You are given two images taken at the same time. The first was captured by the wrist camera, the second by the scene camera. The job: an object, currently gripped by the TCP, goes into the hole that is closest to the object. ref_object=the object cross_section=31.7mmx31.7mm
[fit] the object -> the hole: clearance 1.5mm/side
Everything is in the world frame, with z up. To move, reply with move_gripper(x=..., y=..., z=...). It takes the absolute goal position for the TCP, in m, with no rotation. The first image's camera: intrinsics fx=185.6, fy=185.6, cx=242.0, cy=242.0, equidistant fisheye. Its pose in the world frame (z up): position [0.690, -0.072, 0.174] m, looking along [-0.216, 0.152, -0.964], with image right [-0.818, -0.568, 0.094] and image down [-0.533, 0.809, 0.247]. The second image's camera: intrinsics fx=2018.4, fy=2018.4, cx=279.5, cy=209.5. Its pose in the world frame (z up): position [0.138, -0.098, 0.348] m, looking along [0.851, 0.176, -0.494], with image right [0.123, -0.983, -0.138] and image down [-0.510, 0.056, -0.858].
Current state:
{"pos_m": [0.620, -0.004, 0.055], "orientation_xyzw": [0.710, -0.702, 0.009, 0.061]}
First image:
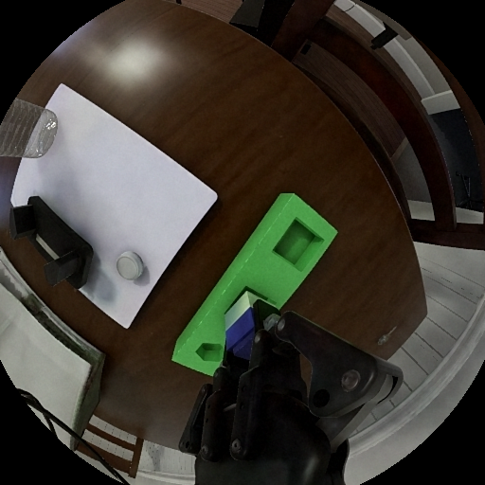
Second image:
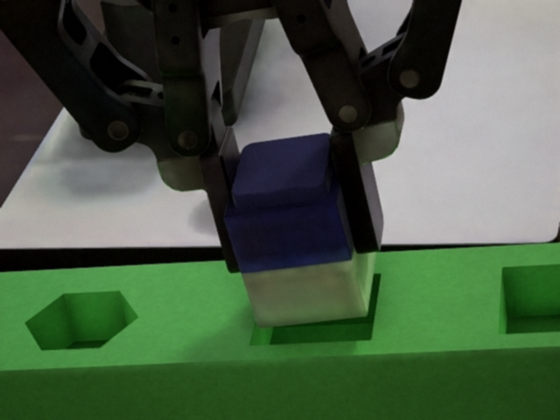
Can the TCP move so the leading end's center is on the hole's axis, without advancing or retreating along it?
move_gripper(x=0.618, y=-0.003, z=0.055)
